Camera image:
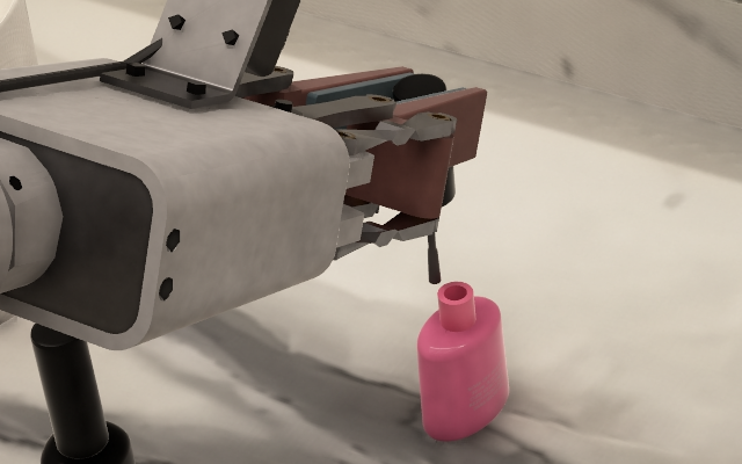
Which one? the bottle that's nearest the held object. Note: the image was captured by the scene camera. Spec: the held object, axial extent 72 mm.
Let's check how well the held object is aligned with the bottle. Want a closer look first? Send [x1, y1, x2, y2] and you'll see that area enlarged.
[360, 210, 480, 330]
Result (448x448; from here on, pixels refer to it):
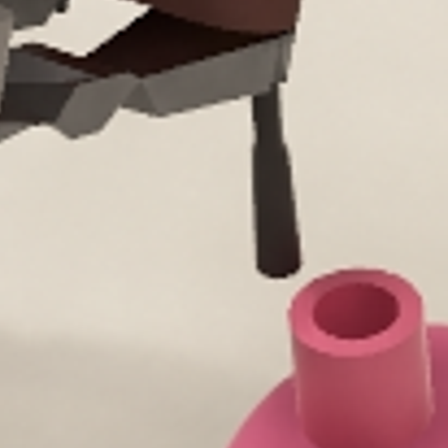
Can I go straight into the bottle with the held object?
Not yet. Shift the held object 6 mm right and 6 mm towards the camera. Then guide it straight in.
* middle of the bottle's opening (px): x=355, y=311
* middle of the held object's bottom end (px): x=279, y=263
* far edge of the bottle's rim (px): x=352, y=283
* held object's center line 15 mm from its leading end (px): x=267, y=120
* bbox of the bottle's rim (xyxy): [312, 283, 399, 340]
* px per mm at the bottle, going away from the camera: 7.9
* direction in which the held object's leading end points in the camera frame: [0.08, 0.79, 0.61]
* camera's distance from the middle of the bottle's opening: 72.3 cm
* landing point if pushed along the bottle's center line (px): x=279, y=271
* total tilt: 1 degree
